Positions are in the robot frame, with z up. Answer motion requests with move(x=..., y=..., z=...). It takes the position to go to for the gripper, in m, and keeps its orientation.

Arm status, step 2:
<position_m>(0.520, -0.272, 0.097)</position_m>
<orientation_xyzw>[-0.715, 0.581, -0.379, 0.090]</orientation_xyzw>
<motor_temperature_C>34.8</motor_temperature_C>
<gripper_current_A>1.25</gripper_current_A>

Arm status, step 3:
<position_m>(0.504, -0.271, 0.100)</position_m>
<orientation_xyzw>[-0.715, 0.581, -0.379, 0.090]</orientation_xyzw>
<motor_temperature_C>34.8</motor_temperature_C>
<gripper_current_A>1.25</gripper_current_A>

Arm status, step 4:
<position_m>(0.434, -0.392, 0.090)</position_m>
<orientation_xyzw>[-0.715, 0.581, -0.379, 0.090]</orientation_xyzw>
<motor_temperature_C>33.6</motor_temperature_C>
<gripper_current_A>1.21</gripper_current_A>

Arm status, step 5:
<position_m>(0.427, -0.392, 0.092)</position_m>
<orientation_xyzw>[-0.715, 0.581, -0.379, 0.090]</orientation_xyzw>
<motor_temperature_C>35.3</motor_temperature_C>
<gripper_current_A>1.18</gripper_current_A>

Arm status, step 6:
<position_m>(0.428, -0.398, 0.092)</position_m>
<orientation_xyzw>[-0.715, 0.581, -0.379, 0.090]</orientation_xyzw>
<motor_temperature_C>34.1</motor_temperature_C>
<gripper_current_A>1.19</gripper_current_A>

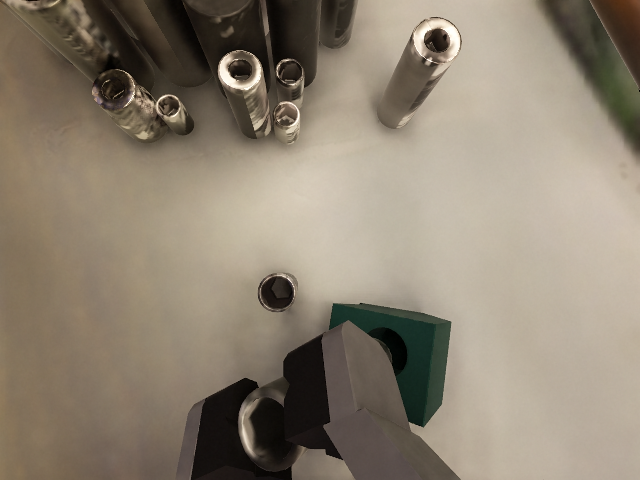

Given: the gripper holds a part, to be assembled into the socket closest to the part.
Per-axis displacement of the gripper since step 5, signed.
(0.001, -0.006, 0.000)

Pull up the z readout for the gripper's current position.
0.092
